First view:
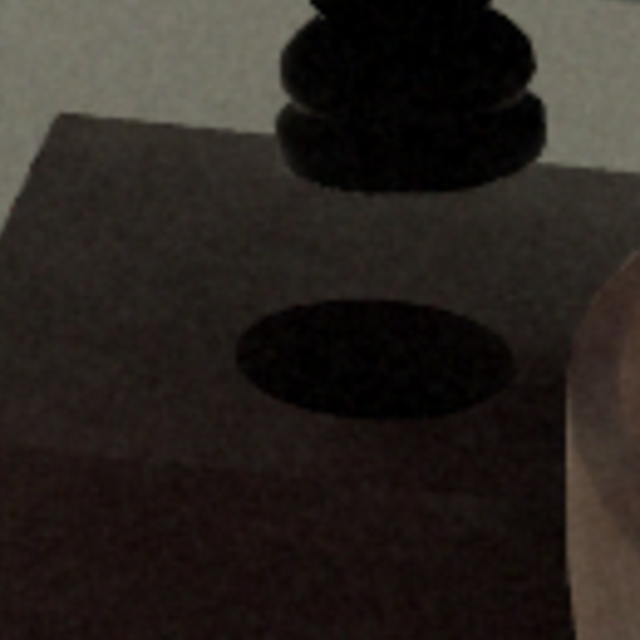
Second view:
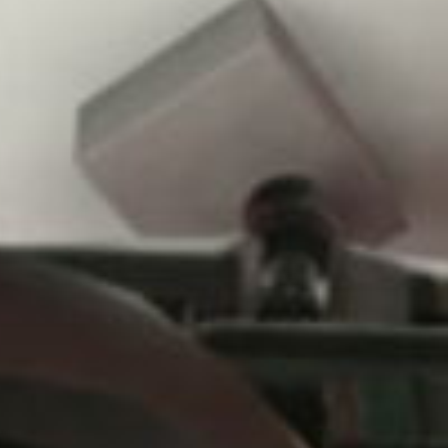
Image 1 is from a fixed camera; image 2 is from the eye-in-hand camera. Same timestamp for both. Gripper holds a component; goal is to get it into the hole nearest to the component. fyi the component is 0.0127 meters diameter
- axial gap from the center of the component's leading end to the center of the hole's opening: 9.9 mm
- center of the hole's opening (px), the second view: [287, 214]
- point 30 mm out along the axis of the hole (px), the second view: [310, 334]
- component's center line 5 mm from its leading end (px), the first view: [406, 55]
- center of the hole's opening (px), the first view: [375, 358]

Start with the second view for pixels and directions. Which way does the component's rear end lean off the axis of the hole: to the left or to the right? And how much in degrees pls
8° left
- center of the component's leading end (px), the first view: [412, 156]
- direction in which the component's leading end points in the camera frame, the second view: [0.04, -0.51, 0.86]
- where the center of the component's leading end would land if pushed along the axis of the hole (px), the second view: [287, 202]
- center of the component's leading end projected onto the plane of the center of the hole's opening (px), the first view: [404, 346]

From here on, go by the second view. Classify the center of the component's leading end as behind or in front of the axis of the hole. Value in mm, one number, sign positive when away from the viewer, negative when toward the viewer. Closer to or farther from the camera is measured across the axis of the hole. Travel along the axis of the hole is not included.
-2.0

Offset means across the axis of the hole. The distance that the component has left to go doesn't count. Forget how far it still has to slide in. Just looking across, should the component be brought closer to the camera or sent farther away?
farther away

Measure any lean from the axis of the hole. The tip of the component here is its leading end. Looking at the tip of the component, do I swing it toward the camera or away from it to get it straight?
Toward
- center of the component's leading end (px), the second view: [294, 238]
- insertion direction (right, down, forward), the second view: [-0.10, -0.52, 0.85]

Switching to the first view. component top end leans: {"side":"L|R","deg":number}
{"side":"L","deg":6}
